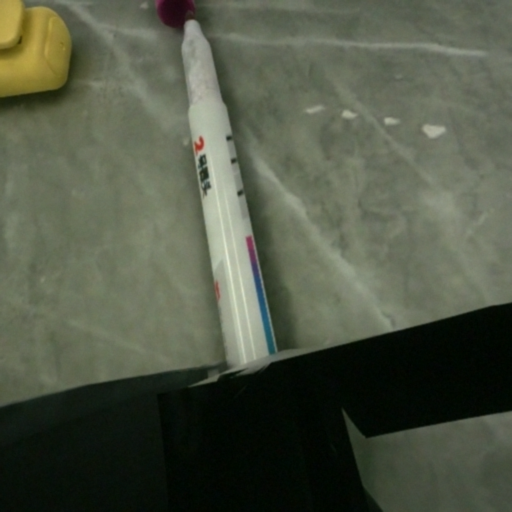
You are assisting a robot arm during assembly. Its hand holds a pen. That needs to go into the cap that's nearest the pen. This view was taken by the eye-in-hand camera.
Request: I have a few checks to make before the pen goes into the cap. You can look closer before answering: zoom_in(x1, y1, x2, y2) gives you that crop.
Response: zoom_in(110, 0, 250, 140)
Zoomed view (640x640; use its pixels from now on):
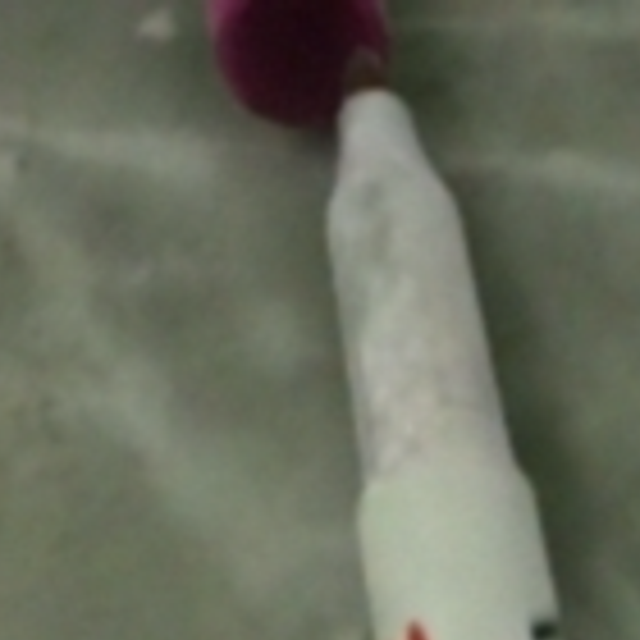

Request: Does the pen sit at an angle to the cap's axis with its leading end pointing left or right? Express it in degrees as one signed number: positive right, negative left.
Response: 0.9

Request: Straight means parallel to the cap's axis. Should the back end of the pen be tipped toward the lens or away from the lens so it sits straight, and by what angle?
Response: Away from the lens, 1.9°

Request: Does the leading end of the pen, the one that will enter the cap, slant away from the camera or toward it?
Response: away

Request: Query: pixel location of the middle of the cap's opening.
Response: (304, 55)

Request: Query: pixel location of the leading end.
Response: (362, 55)

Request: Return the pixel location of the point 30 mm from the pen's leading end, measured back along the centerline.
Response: (432, 438)

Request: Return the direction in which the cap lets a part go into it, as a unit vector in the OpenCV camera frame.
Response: [-0.20, -0.94, 0.28]

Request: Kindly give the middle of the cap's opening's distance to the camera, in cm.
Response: 13.0 cm

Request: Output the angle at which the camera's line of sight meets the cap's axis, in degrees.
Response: 39.8 degrees

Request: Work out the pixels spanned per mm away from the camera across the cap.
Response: 14.8

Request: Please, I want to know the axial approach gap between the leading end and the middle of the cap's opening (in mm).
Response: 1 mm

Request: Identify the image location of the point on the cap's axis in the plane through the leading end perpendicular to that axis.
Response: (306, 65)

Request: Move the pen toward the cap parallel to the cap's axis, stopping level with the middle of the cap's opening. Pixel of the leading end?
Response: (360, 44)
